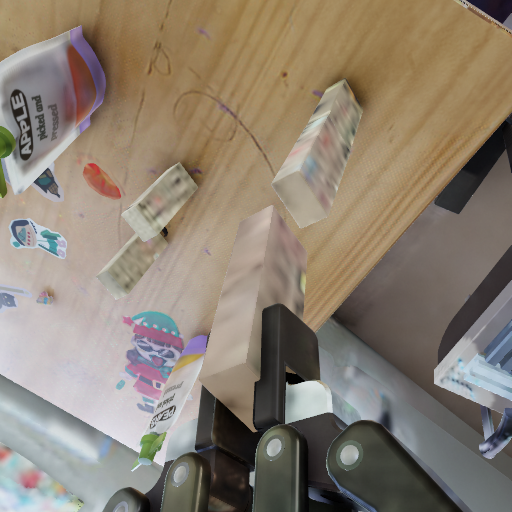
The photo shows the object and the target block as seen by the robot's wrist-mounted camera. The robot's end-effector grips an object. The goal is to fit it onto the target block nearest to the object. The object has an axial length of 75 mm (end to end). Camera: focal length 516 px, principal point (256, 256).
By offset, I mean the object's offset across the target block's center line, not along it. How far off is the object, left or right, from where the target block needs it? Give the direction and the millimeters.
3 mm left
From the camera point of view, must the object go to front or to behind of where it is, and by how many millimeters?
To behind, 2 mm
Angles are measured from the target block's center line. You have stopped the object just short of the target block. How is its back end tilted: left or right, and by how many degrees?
Right, 9.3°
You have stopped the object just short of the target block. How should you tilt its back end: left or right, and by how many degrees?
Left, 9.3°
